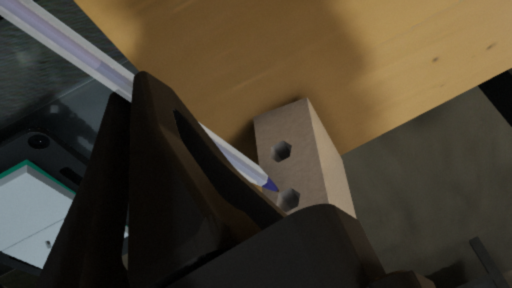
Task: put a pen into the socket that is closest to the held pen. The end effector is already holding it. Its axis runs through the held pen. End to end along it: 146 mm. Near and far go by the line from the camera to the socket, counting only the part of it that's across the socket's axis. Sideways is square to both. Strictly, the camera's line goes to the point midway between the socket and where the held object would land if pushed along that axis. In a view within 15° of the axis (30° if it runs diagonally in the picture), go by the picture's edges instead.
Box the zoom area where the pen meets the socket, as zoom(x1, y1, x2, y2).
zoom(230, 130, 330, 230)
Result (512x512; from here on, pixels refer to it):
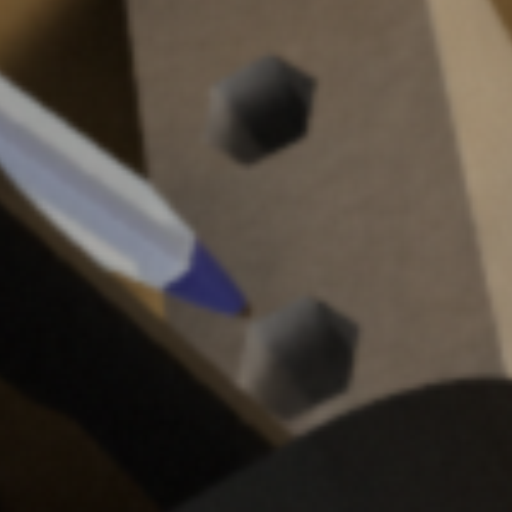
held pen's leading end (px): (247, 312)
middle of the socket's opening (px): (297, 357)
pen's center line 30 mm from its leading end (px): (43, 170)
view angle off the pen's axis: 37°
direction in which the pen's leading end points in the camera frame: [0.53, 0.41, 0.74]
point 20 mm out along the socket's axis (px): (203, 240)
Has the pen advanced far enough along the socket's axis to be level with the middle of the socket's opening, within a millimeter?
no
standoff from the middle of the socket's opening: 4.3 mm
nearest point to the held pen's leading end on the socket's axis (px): (278, 333)
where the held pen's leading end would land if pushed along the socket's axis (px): (267, 336)
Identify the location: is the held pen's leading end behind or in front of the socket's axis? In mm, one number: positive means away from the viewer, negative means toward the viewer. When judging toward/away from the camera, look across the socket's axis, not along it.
+3.5
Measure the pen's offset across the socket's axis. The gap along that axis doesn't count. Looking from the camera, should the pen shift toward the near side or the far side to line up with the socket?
Near side
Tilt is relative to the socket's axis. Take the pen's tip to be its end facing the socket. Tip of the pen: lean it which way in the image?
Left
